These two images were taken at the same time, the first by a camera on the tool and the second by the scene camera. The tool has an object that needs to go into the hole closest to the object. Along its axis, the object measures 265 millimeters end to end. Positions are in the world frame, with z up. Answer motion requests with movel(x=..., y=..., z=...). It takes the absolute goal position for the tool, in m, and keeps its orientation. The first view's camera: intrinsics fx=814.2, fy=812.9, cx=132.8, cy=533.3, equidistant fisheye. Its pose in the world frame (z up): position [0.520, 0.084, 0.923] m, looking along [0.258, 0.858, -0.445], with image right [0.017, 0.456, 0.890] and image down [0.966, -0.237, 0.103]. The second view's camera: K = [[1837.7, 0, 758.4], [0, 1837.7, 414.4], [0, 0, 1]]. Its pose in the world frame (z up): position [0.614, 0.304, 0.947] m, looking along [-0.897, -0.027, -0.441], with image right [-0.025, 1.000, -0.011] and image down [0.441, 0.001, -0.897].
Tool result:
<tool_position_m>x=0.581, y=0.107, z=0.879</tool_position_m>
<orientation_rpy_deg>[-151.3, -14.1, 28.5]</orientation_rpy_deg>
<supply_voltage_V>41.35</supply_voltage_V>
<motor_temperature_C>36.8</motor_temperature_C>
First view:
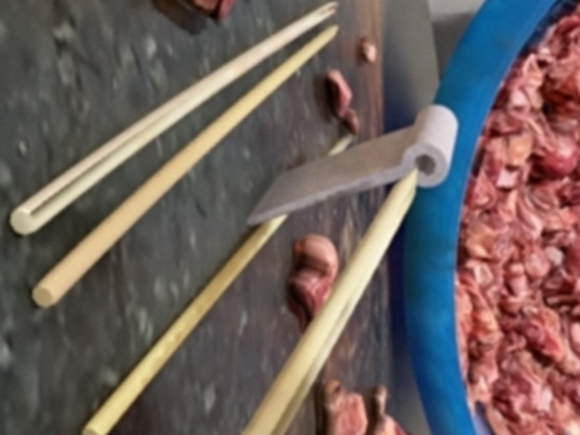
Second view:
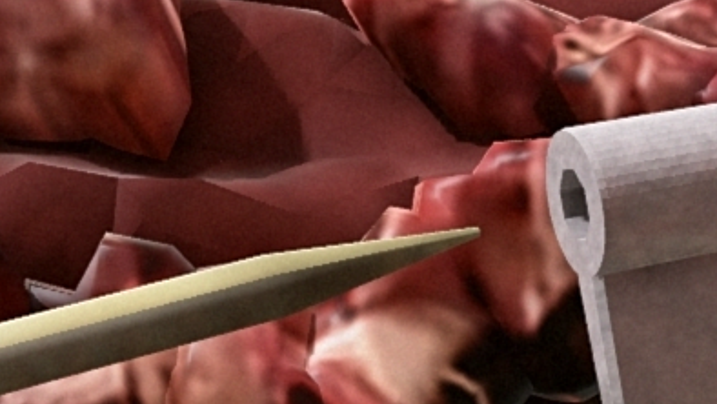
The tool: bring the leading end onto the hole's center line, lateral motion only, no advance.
movel(x=0.582, y=0.108, z=0.880)
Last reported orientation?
[-151.3, -14.1, 28.5]
